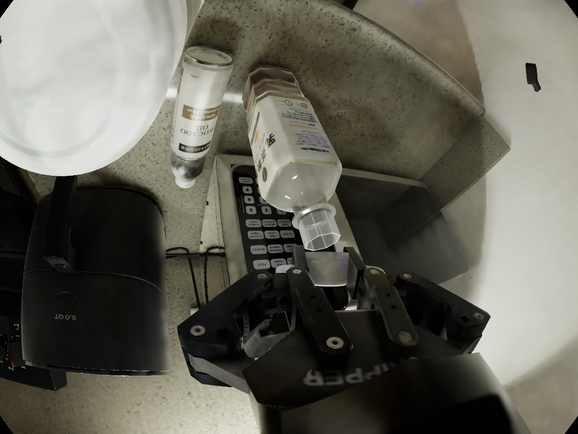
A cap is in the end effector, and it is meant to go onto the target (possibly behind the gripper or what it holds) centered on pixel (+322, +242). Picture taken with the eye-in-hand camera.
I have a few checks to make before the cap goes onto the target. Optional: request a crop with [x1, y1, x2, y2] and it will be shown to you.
[290, 210, 390, 310]
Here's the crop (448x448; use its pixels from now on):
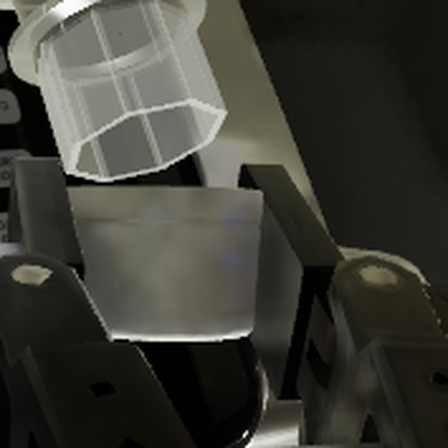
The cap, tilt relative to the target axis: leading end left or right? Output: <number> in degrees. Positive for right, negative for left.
20
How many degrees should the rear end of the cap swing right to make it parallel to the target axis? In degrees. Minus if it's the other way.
20
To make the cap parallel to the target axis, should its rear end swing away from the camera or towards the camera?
Towards
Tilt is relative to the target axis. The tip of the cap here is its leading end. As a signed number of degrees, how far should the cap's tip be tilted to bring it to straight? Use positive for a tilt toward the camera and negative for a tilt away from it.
-16°
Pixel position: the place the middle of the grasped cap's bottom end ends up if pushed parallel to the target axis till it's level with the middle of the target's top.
(144, 145)
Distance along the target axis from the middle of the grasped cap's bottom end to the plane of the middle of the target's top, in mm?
7.6 mm
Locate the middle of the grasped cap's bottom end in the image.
(158, 190)
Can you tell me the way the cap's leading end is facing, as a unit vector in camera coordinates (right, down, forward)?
[0.04, -0.98, 0.18]
